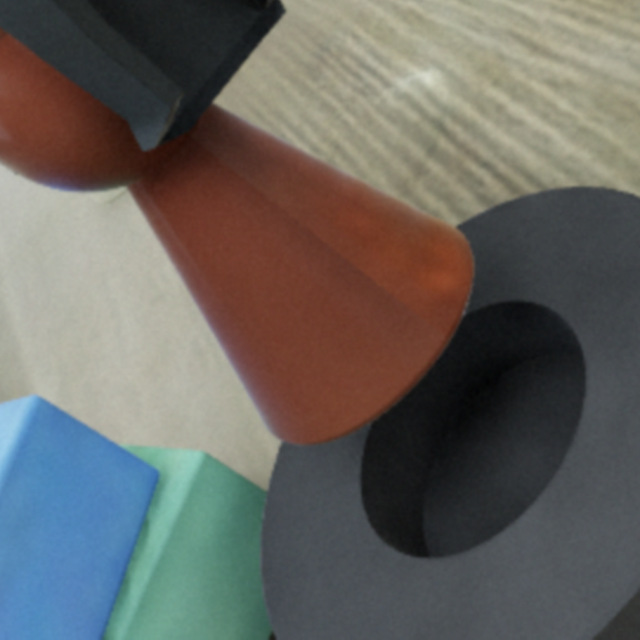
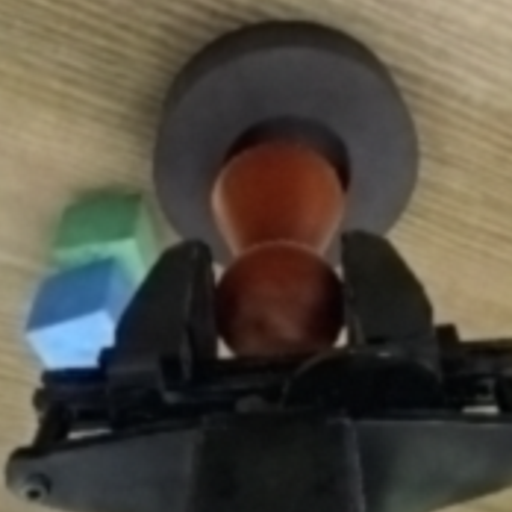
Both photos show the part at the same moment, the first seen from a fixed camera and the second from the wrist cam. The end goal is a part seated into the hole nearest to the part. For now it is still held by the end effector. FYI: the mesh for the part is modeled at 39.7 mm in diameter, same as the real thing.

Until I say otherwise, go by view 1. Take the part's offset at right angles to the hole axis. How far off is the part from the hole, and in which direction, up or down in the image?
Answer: 1.5 mm up
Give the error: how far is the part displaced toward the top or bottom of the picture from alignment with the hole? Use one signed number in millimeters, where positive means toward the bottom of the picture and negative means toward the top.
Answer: -1.5 mm
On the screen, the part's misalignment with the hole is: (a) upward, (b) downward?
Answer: (a) upward
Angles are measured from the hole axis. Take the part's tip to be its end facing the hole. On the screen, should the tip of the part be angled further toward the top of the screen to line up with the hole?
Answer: Yes
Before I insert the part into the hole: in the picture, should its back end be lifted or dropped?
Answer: Dropped
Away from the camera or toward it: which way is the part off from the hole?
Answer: away
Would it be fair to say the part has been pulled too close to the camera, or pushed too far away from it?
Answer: pushed
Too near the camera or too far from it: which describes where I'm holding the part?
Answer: Too far from it.
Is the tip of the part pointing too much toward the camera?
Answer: Yes
